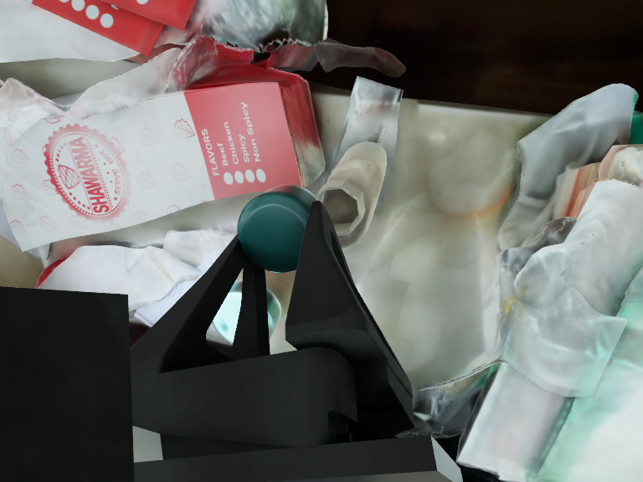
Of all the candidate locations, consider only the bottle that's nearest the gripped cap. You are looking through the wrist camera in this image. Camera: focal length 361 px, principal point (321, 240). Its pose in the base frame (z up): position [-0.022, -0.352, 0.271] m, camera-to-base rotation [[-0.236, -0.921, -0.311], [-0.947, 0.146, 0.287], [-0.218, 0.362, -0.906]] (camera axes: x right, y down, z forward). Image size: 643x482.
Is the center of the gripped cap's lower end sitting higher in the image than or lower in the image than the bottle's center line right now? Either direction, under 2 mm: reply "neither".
higher

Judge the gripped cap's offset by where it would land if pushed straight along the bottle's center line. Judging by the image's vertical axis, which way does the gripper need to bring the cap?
Down

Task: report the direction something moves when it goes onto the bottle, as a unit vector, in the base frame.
[0.00, 0.00, -1.00]

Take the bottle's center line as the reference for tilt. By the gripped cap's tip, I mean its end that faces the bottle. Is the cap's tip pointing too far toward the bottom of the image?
Yes

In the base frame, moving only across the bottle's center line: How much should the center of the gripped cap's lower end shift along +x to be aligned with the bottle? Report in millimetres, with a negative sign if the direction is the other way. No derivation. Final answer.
-7.3

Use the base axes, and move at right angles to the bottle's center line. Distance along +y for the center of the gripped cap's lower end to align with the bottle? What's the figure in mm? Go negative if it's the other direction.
-15.0
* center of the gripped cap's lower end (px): (289, 221)
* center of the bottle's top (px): (335, 212)
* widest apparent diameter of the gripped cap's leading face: 75 px
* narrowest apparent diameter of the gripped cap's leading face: 69 px
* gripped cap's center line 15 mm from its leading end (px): (280, 230)
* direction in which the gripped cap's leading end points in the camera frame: [0.19, -0.31, 0.93]
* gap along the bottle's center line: 29.7 mm
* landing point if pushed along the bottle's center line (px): (305, 204)
